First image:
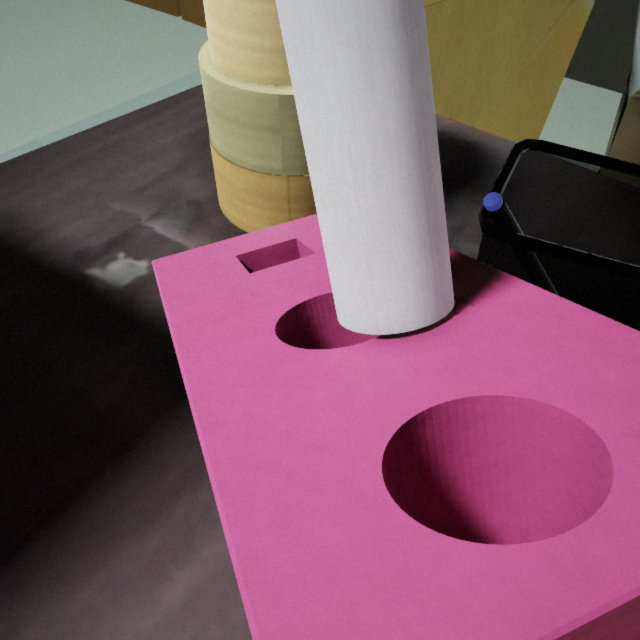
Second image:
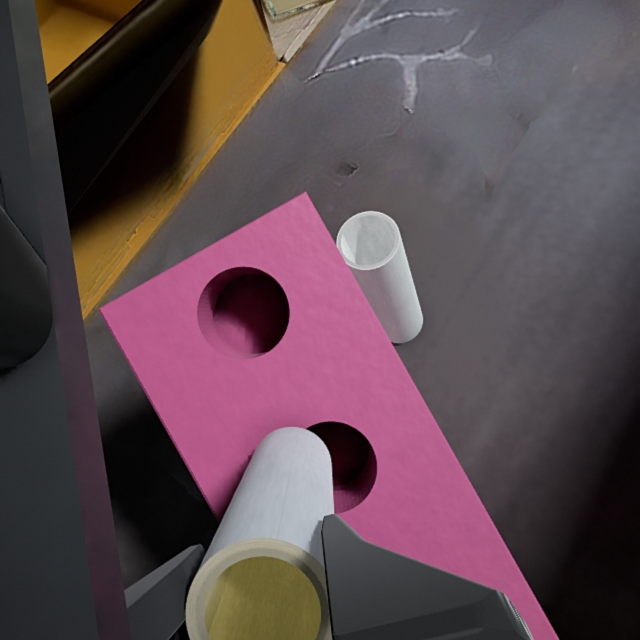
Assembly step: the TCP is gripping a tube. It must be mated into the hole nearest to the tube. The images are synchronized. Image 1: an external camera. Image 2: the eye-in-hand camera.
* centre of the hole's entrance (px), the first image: [339, 316]
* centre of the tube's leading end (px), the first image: [394, 307]
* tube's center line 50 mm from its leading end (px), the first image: [363, 95]
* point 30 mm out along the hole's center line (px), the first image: [317, 202]
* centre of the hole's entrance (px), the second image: [330, 467]
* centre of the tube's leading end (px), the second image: [291, 466]
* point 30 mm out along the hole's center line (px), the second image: [332, 490]
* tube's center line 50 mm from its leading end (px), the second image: [283, 510]
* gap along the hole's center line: 1 mm
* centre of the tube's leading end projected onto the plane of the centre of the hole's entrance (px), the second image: [291, 465]
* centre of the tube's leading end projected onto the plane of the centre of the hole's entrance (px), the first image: [395, 311]

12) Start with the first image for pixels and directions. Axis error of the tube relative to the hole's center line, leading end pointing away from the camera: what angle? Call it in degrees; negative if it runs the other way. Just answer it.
-1

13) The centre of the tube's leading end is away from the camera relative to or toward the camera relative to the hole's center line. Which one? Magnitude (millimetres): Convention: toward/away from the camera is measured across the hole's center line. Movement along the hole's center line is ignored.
toward, 3 mm

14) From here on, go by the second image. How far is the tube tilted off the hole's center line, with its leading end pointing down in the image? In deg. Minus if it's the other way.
-1

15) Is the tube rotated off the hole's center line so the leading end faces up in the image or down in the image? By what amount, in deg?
up, 1°

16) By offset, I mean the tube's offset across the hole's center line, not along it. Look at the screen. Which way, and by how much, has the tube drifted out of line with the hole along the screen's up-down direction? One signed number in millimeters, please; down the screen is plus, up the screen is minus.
-1 mm

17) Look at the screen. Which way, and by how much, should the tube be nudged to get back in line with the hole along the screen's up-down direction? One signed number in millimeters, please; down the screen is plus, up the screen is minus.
+1 mm
